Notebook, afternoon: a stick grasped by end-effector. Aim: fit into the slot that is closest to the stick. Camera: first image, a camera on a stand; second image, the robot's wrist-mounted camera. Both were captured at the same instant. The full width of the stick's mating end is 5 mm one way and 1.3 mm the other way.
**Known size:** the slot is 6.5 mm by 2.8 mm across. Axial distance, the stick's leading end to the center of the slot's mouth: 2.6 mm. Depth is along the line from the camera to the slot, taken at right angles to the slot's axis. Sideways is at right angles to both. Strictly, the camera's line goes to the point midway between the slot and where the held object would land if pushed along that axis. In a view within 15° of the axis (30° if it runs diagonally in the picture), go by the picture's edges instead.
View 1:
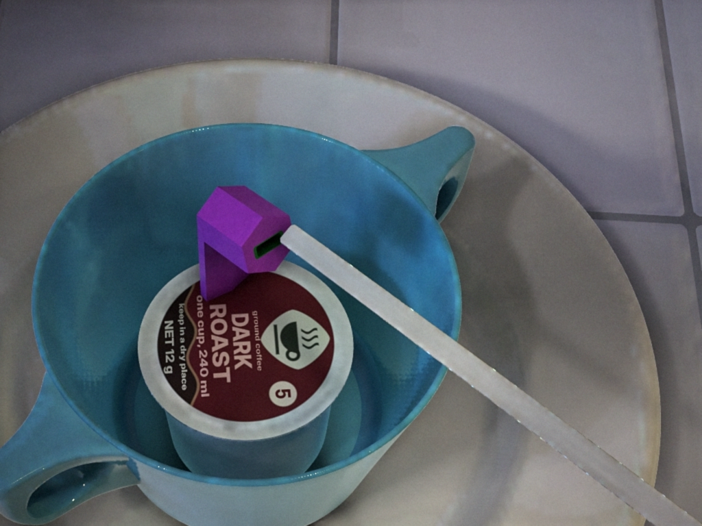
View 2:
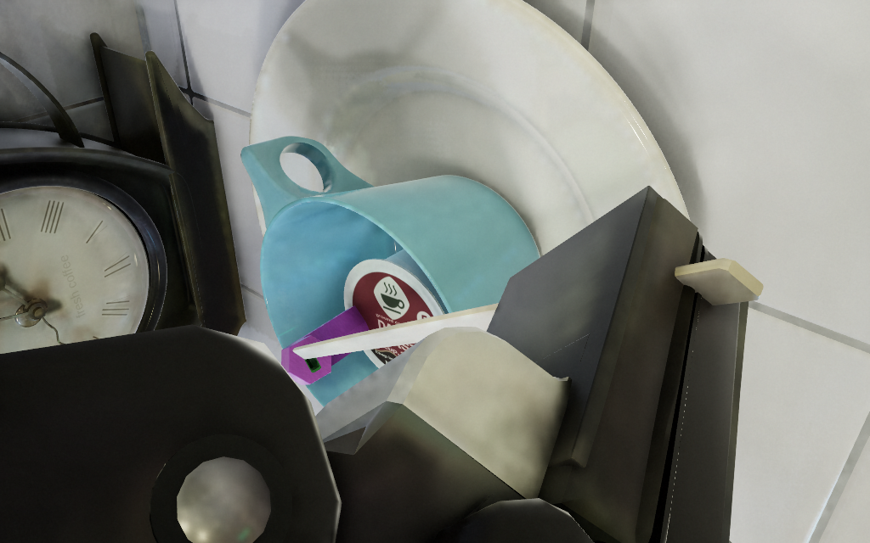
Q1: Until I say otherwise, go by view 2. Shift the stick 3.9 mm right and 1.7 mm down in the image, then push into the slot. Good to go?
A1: Not yet. Twist the stick 27° clockwise, as seen from its back end. Then make that move, and push it straight in.
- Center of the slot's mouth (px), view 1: x=269, y=244
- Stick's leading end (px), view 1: x=287, y=233
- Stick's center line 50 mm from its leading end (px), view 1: x=444, y=352
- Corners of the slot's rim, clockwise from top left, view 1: x=255, y=247, x=279, y=232, x=282, y=242, x=258, y=257
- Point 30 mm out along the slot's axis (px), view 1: x=360, y=308
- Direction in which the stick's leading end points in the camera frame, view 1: [-0.62, -0.46, 0.63]
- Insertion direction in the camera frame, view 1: [-0.64, -0.43, 0.63]
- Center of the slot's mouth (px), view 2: x=310, y=359
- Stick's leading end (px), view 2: x=299, y=353
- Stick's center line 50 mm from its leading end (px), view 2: x=342, y=346
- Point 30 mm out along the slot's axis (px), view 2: x=331, y=355
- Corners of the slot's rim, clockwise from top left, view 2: x=301, y=352, x=309, y=348, x=319, y=366, x=312, y=371
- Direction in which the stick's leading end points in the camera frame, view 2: [-0.38, 0.14, 0.92]
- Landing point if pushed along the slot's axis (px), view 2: x=298, y=354
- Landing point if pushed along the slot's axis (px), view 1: x=279, y=228
